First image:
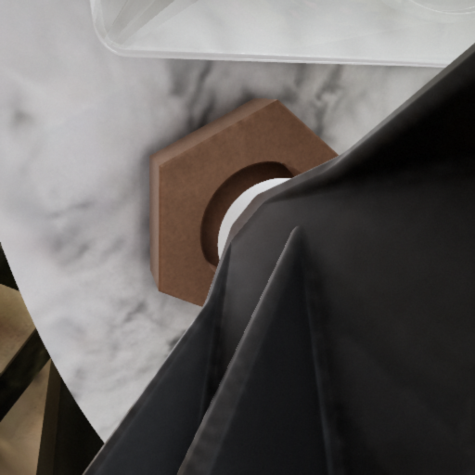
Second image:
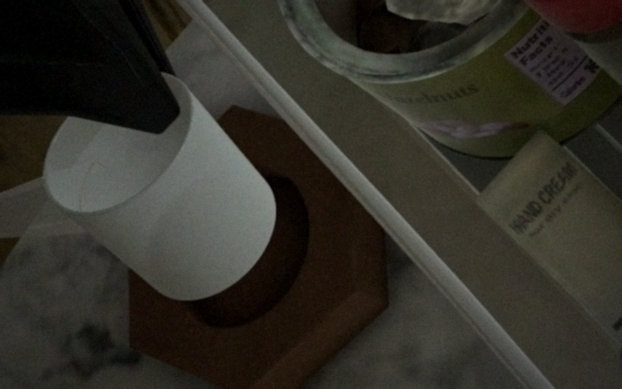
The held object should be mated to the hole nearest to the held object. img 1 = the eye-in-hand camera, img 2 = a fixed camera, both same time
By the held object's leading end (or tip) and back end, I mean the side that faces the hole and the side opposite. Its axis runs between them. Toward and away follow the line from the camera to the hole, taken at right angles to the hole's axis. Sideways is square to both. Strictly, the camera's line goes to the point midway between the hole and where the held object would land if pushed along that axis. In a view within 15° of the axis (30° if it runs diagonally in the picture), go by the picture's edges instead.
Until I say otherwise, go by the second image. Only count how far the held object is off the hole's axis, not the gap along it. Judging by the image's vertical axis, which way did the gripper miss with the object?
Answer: Down
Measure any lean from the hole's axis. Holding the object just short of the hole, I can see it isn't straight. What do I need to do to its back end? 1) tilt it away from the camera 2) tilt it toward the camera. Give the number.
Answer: 2
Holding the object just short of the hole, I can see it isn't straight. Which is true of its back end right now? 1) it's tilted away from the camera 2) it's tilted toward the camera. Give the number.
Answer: 1
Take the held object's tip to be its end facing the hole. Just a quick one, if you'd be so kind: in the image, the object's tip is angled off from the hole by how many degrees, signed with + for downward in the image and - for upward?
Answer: +13°
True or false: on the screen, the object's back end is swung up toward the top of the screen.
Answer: True
